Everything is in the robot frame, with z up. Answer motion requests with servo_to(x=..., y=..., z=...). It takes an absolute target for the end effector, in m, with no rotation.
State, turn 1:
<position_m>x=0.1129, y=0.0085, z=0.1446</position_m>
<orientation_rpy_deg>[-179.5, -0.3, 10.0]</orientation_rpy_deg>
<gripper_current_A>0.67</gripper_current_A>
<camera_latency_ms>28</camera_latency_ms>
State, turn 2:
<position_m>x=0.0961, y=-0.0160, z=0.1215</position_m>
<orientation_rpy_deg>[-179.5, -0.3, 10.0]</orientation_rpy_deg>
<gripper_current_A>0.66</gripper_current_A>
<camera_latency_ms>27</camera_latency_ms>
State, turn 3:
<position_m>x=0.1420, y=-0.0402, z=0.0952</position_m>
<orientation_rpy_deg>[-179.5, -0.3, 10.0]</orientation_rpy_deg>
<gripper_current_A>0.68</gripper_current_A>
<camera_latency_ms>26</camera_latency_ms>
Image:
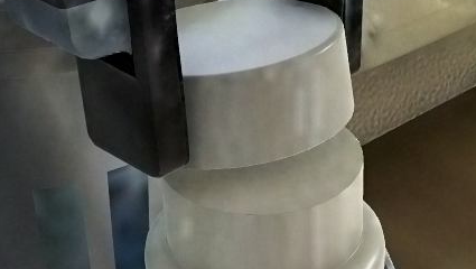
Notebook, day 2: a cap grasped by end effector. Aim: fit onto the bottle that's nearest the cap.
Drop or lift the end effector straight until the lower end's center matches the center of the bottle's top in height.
servo_to(x=0.1420, y=-0.0402, z=0.0889)

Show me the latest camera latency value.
26 ms

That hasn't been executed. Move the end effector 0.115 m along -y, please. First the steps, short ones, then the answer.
Now at x=0.1420, y=-0.0402, z=0.0952
Move by x=0.0000, y=-0.1150, z=0.0000
x: 0.1420 + 0.0000 = 0.1420
y: -0.0402 - 0.1150 = -0.1552
z: 0.0952 + 0.0000 = 0.0952
Answer: servo_to(x=0.1420, y=-0.1552, z=0.0952)
